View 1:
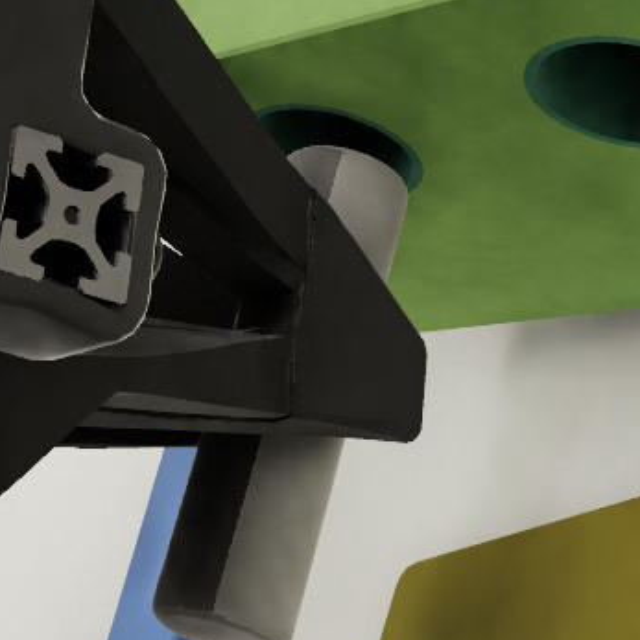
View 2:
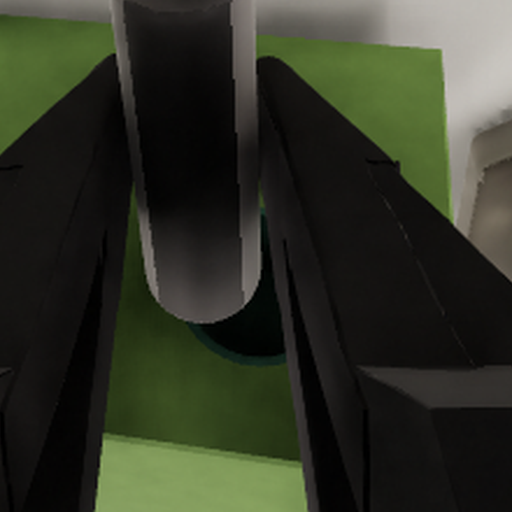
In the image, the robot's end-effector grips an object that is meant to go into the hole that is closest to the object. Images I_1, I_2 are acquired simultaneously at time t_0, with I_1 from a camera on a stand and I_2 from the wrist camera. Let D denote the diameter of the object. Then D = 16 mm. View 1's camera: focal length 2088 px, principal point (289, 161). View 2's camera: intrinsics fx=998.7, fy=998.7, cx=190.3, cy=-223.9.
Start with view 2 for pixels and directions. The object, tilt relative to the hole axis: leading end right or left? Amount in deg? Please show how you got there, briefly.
Leading end at (204, 272)
50 mm back along its center line: (184, 16)
If it were straight, that would be at (182, 16)
The difference has a component of 1.8 px right
At about 8.8 px/mm, that's 1.8 / 8.8 = 0.2 mm
Its back end leans asin(0.2 / 50) = 0° that way
So: 0°
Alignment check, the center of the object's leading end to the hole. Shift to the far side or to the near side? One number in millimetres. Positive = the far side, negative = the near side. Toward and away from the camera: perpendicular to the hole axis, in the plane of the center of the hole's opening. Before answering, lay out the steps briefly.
View 2: leading end at (204, 272), hole at (259, 281)
View 1: leading end at (347, 172), hole at (331, 153)
Let g be the gap along the axis, d the offset away from view 2's camera, and s the offset to the right in view 2
s ≈ -7.7 mm
In view 2 it looks 1.2 mm out along the axis: 0.51 g + 0.86 d + 0.04 s = 1.2
In view 1 it looks 1.7 mm out along the axis: 0.89 g + 0.23 d + 0.38 s = 1.7
Solving: g = 5.6 mm, d = -1.6 mm
So: 1.6
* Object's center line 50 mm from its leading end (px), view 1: (238, 560)
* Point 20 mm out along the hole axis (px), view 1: (291, 294)
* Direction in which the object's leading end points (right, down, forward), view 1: [0.25, -0.86, 0.44]
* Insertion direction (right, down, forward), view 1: [0.25, -0.86, 0.44]
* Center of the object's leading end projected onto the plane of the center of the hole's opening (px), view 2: (206, 295)
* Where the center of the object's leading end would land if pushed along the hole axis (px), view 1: (358, 133)
